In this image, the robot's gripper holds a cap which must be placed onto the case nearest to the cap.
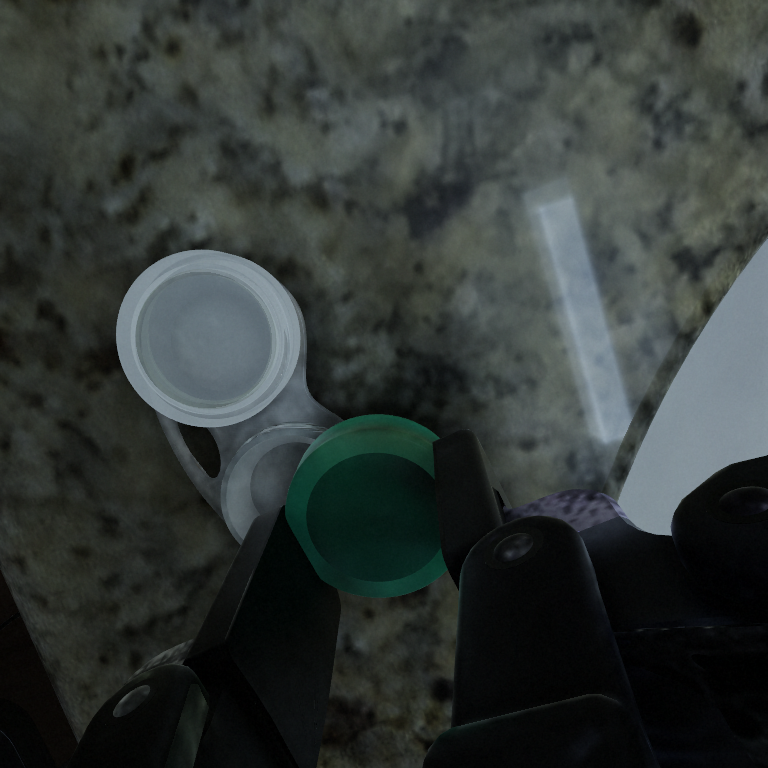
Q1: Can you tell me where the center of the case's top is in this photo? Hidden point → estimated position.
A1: (292, 500)

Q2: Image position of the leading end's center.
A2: (379, 495)

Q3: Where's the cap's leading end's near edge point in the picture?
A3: (398, 415)

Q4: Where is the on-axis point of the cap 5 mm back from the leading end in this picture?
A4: (378, 507)

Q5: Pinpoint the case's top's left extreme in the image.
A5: (220, 484)

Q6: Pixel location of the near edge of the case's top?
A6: (307, 430)

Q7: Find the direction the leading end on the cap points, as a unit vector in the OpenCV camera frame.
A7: [0.03, -0.26, 0.97]

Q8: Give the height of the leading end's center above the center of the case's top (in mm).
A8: 2 mm

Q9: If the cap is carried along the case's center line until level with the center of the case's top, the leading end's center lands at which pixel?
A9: (379, 490)

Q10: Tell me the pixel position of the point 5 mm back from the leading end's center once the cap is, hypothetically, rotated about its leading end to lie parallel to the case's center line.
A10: (378, 505)

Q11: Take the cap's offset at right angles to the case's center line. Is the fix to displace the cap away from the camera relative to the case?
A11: Yes

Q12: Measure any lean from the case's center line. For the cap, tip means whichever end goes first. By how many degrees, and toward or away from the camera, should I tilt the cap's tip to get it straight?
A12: 6 degrees, away from the camera.
